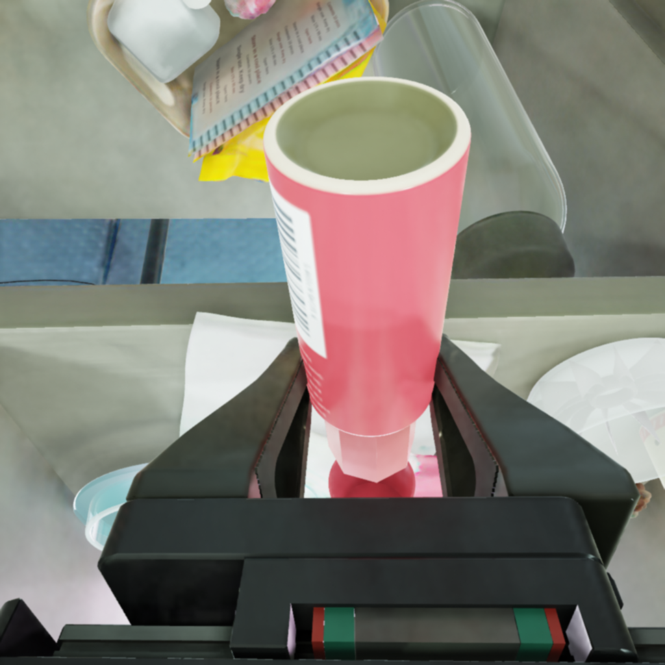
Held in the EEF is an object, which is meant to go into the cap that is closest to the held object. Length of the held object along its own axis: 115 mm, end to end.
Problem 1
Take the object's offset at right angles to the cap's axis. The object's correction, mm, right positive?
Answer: -0.6 mm
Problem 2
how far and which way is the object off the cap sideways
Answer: 0.6 mm right
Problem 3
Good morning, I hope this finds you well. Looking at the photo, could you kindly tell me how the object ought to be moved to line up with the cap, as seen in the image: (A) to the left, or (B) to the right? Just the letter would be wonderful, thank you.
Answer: A
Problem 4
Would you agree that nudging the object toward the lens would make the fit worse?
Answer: Yes
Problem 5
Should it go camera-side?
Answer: No.
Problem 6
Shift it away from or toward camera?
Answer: Away
